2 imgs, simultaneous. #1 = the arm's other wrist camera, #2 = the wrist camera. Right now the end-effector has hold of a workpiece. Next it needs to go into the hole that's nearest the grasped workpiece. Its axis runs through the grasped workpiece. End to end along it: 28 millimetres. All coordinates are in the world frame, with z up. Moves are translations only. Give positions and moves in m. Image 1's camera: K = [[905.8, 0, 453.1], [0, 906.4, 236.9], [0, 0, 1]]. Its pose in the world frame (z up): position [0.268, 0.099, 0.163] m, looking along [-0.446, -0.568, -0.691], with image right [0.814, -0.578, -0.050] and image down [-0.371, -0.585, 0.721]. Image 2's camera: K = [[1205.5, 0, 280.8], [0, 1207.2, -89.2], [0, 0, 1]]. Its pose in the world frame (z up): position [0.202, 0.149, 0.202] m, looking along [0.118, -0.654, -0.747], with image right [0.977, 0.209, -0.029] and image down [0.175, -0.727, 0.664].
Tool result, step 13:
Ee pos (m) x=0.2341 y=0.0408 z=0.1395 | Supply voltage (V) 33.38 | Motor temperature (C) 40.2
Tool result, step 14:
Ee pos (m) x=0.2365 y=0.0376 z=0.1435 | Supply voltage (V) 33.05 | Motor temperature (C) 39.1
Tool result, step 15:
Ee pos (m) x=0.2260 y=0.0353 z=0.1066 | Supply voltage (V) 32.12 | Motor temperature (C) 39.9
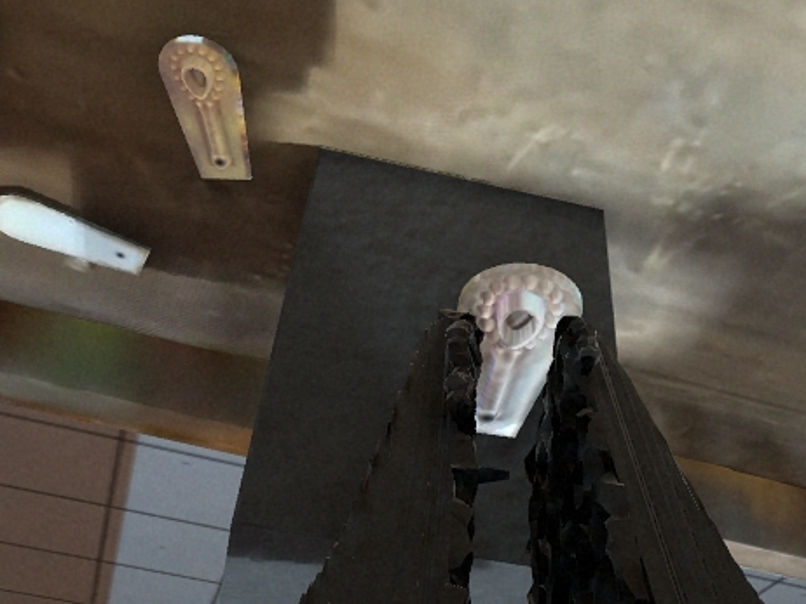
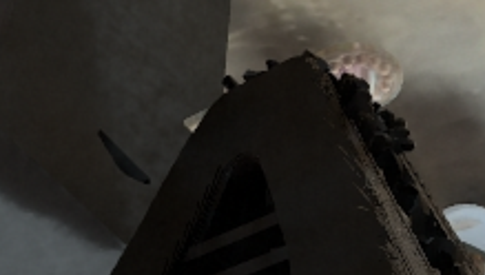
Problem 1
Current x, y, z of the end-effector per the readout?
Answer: x=0.2260 y=0.0353 z=0.1066
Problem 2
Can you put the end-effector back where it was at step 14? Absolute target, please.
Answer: x=0.2365 y=0.0376 z=0.1435
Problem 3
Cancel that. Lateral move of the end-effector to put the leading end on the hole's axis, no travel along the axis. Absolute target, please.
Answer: x=0.2269 y=0.0342 z=0.1048
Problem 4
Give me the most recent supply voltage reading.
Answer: 32.12 V
